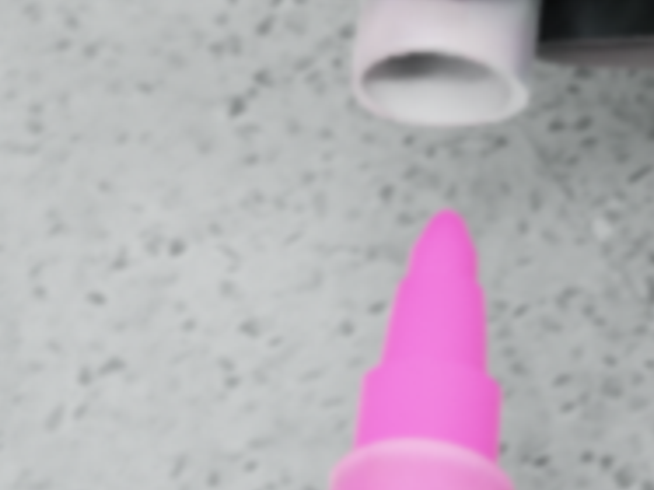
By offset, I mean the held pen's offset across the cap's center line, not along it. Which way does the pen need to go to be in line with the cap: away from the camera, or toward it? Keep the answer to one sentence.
It needs to go toward the camera.
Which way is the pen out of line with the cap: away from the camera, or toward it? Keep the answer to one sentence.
It is out of line away from the camera.
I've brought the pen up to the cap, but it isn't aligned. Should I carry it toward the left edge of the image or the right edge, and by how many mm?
The left edge, 2 mm
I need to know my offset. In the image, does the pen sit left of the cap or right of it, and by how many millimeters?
Right of it, 2 mm
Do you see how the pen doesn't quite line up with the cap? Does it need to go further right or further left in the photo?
It needs to go further left.
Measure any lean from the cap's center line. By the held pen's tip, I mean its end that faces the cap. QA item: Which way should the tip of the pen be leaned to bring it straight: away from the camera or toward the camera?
The tip should be leaned 9° toward the camera.
